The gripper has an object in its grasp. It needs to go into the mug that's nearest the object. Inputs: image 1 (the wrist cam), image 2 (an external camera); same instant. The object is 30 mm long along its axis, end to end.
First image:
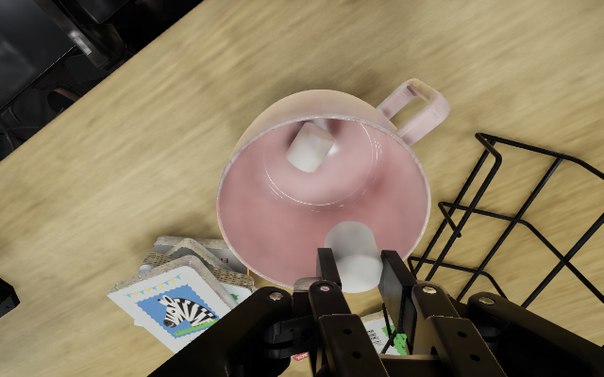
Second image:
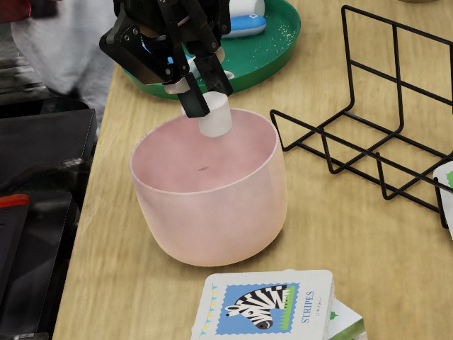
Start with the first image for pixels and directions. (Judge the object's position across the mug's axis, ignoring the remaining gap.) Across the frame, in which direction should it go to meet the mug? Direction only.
left
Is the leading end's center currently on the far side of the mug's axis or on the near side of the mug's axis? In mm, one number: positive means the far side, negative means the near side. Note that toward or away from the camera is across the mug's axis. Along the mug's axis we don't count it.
+7.5
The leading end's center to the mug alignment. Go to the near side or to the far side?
near side
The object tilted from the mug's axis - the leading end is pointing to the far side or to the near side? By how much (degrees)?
1° to the near side
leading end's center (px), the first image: (348, 237)
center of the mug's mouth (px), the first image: (322, 214)
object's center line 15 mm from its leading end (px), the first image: (352, 256)
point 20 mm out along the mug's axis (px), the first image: (323, 235)
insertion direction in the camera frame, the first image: [0.01, -0.51, 0.86]
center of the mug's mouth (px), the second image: (204, 153)
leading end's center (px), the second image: (216, 130)
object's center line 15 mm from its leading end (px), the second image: (213, 114)
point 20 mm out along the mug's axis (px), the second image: (199, 133)
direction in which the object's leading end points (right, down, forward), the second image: [0.16, 0.83, 0.53]
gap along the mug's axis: 14.8 mm
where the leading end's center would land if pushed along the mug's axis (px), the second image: (219, 145)
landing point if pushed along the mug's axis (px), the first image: (345, 222)
